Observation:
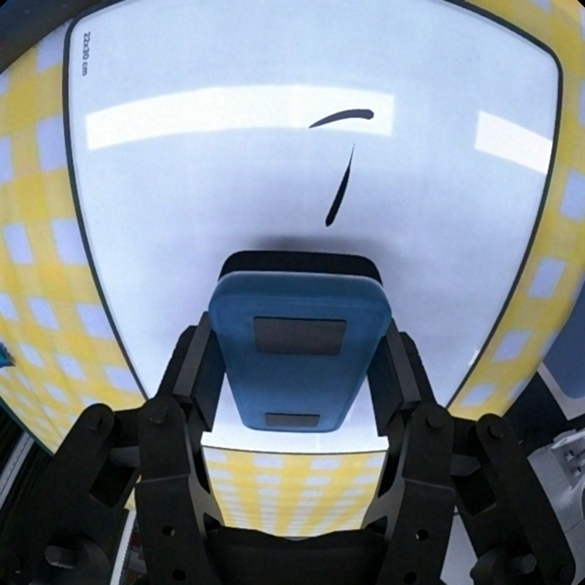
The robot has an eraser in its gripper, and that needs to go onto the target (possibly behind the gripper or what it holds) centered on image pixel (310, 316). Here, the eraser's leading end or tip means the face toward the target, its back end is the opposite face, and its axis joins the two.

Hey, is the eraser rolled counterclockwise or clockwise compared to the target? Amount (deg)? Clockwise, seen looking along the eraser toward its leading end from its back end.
0°
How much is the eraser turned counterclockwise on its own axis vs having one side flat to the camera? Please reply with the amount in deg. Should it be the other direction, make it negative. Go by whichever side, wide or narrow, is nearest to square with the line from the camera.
-1
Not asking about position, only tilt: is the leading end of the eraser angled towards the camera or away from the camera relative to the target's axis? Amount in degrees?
towards, 11°
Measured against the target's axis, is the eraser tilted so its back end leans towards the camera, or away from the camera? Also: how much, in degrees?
away, 11°
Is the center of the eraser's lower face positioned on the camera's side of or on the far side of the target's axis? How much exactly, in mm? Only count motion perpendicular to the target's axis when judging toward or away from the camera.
far side, 10.8 mm
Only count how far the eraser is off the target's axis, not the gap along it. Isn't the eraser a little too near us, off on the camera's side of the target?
No
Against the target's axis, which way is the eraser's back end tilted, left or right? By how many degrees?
left, 1°
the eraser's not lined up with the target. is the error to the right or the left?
to the left
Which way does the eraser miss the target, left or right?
left
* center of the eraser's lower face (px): (295, 349)
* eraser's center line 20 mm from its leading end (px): (294, 387)
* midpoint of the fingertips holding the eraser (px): (297, 339)
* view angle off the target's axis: 38°
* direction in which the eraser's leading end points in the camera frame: [0.03, -0.68, 0.73]
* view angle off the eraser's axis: 55°
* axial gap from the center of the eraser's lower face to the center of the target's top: 11.3 mm
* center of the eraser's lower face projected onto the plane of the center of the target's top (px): (295, 334)
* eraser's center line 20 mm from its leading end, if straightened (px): (295, 382)
